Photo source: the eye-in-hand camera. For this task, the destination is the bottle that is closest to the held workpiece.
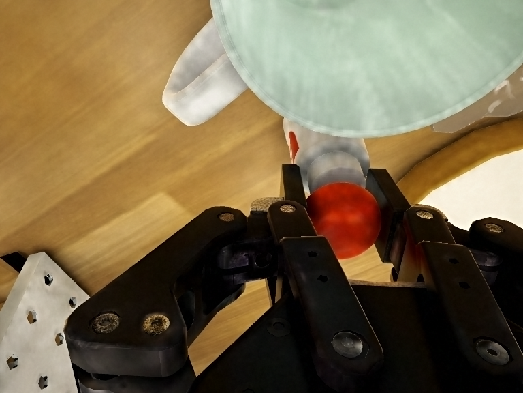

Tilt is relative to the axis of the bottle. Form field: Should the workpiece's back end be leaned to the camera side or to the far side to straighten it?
The back end should be leaned 15° to the far side.
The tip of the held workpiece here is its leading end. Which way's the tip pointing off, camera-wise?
Away from the camera.
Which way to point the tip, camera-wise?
Toward the camera.
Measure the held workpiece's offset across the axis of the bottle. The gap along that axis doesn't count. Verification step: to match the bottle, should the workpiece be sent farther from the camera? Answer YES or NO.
NO
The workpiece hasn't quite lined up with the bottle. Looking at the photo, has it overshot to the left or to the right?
It has overshot to the left.
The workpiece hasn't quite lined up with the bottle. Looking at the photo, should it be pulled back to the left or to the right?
It should be pulled back to the right.
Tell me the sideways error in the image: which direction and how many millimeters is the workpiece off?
Left, 3 mm
